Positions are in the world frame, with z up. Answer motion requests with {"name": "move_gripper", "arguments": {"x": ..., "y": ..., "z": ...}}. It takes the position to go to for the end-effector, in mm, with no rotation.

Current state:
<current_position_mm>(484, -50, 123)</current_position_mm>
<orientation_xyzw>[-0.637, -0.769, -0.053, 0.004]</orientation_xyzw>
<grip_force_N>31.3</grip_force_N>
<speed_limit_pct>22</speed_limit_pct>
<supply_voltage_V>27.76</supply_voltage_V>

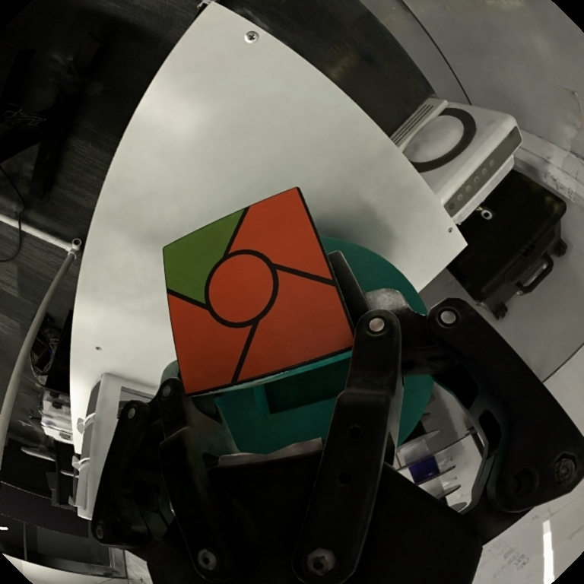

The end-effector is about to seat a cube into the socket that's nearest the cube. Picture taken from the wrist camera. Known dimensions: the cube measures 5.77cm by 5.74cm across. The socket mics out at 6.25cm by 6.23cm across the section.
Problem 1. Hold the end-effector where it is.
{"name": "move_gripper", "arguments": {"x": 484, "y": -50, "z": 123}}
